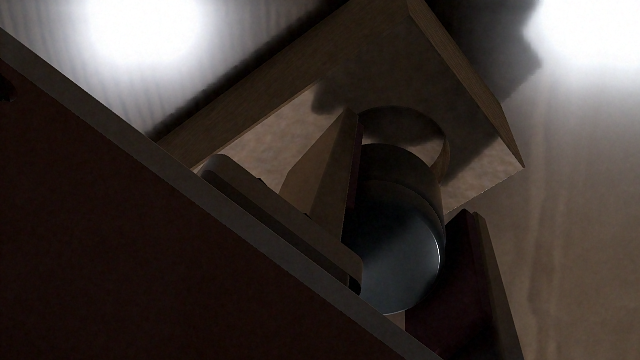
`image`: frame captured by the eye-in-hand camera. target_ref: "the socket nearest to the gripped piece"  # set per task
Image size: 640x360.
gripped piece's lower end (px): (376, 202)
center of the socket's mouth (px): (388, 159)
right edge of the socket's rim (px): (449, 152)
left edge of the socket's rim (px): (327, 166)
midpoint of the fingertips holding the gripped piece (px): (386, 198)
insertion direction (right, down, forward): [0.00, -0.57, 0.82]
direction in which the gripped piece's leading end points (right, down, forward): [0.09, -0.42, 0.90]
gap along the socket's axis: 19.3 mm
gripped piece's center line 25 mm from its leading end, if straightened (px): (383, 271)

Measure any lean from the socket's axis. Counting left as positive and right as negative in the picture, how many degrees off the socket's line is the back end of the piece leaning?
3.8°

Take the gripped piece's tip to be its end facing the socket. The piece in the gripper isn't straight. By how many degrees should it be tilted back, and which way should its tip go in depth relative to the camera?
10.0°, tip toward the camera
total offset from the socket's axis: 4.1 mm
